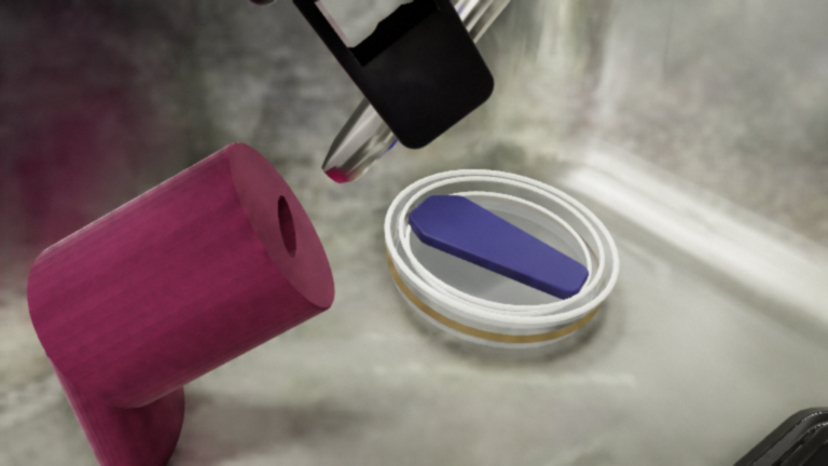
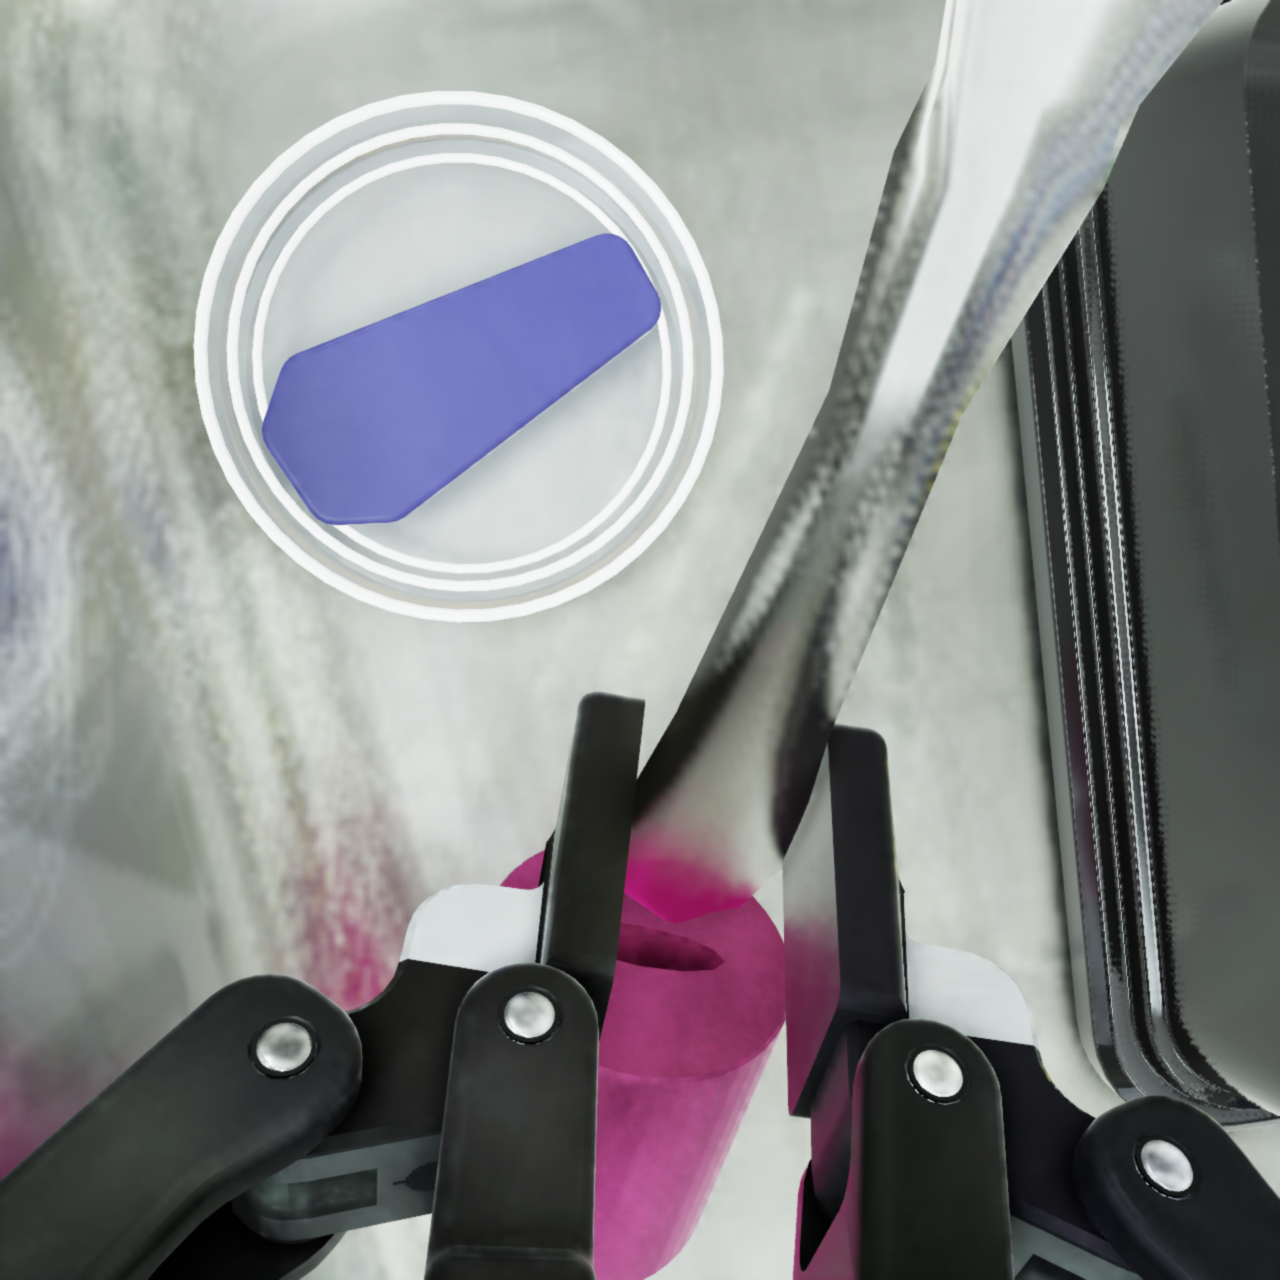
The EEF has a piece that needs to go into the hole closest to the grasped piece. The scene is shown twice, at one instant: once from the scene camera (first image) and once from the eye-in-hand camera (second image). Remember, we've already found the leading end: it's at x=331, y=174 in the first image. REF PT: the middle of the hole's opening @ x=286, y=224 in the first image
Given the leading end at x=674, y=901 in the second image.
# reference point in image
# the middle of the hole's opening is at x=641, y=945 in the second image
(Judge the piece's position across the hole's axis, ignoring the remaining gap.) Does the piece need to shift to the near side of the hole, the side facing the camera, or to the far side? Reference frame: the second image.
far
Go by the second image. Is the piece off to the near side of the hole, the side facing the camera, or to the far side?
near
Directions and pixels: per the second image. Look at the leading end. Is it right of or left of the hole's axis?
Right
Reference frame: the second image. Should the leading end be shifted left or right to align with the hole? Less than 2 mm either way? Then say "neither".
Left
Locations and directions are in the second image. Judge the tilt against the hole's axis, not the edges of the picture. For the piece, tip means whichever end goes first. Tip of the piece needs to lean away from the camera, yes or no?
No
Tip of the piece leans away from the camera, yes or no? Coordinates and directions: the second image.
Yes
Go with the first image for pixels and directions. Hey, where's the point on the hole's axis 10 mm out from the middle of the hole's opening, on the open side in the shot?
x=322, y=205
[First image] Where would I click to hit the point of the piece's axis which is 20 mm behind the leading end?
x=388, y=108
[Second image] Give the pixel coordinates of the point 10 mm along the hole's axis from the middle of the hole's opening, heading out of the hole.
x=656, y=896
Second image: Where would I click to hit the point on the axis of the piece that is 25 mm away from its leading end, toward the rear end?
x=712, y=816
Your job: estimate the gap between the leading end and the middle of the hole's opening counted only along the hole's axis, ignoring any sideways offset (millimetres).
16.3
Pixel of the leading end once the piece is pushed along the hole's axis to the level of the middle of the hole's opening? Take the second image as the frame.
x=647, y=983
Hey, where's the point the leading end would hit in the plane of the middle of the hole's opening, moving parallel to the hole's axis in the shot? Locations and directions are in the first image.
x=270, y=208
